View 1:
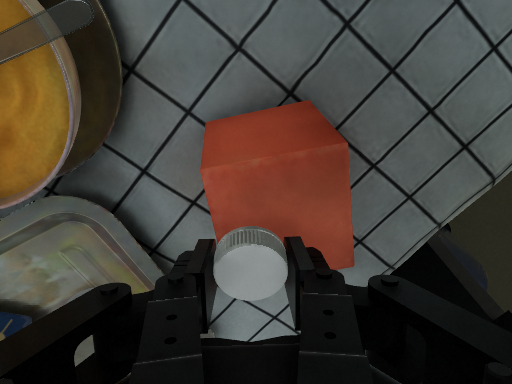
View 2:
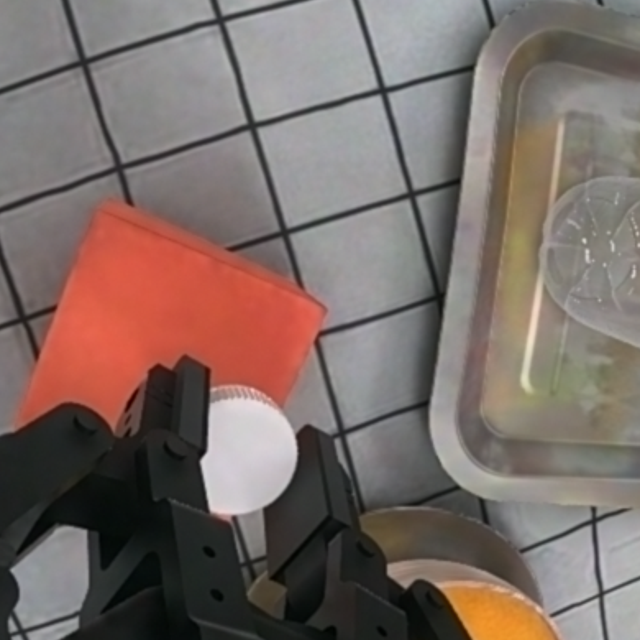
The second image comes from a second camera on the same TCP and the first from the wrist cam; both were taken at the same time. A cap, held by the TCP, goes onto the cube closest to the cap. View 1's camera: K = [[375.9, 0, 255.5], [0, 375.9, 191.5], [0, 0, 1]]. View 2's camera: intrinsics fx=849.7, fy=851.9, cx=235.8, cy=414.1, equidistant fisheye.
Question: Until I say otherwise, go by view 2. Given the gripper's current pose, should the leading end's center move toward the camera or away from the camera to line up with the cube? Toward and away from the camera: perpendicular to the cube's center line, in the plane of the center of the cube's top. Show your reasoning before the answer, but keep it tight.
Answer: View 2: leading end at (228, 441), cube at (162, 380)
View 1: leading end at (250, 254), cube at (284, 222)
Let g be the gap along the axis, d the offset away from view 2's camera, and s the offset to the right in view 2
s ≈ 12.8 mm
In view 2 it looks 16.6 mm out along the axis: 0.26 g + 0.96 d - 0.11 s = 16.6
In view 1 it looks 9.2 mm out along the axis: 0.56 g - 0.73 d + 0.4 s = 9.2
Solving: g = 23.5 mm, d = 12.4 mm
Answer: Toward
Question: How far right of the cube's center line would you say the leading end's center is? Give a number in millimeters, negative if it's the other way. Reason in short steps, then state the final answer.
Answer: Leading end at (228, 441), cube at (162, 380)
Gap along the axis ≈ 23.4 mm
Pushed straight on, it lands at (219, 413)
Its miss has a component of 48.2 px right
Scale that way ≈ 3.76 px/mm
Offset = 48.2 / 3.76 = 12.8 mm
Answer: 12.8
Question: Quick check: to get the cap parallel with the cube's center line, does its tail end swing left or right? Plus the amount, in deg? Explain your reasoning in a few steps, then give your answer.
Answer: Leading end at (228, 441)
10 mm back along its center line: (235, 456)
If it were straight, that would be at (233, 455)
The difference has a component of 1.9 px right
At about 4.32 px/mm, that's 1.9 / 4.32 = 0.4 mm
Its tail end leans asin(0.4 / 10) = 2° that way, so its leading end points left
Answer: Left, 2 degrees
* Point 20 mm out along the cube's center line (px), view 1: (291, 247)
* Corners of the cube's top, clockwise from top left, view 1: (198, 168), (351, 141), (355, 267), (228, 289)
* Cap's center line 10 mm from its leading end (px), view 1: (250, 270)
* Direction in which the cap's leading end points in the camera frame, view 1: [-0.03, -0.48, 0.88]
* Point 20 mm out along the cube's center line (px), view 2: (164, 401)
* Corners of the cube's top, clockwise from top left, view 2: (96, 207), (330, 308), (223, 535), (0, 451)
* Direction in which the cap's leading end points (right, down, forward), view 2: [-0.16, -0.32, 0.93]
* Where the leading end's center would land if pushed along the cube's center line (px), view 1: (246, 224)
